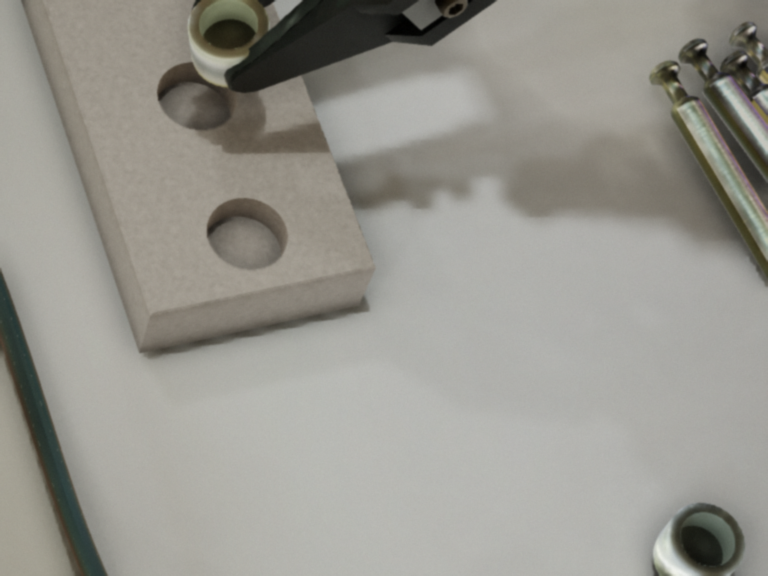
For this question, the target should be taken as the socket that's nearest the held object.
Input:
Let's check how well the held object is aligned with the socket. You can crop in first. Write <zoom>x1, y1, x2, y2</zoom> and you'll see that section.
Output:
<zoom>110, 0, 320, 210</zoom>
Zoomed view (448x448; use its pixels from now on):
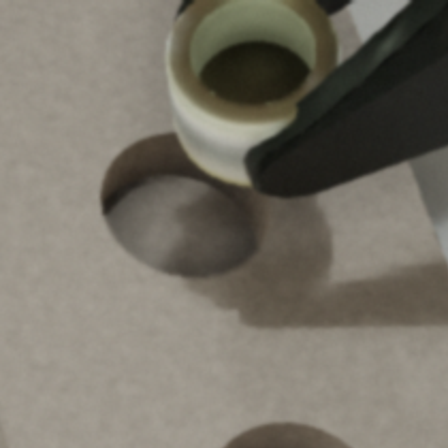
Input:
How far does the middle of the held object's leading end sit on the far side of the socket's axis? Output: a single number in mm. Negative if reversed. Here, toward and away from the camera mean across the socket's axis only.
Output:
-1.0
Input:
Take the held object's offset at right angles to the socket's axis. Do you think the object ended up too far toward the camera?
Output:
Yes
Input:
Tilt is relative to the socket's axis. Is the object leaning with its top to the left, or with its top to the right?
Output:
Top to the left
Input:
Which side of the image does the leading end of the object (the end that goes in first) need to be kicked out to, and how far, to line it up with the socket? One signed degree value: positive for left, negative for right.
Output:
11°
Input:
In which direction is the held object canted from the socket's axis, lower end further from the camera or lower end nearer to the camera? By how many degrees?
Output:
4° further
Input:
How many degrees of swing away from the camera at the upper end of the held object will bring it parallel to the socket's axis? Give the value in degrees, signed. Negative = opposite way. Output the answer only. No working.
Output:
+4
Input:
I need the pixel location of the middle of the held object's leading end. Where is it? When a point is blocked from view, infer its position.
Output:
(258,125)
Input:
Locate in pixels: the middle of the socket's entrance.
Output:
(185,204)
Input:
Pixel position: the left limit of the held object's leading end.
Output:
(178,110)
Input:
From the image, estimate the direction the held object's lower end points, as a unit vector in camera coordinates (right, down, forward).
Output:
[-0.02, 0.45, 0.89]
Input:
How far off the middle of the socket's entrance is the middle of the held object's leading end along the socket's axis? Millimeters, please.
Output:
16.3 mm
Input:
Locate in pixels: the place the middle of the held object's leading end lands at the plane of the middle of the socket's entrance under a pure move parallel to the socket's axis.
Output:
(228,226)
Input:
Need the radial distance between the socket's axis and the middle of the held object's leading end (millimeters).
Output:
4.3
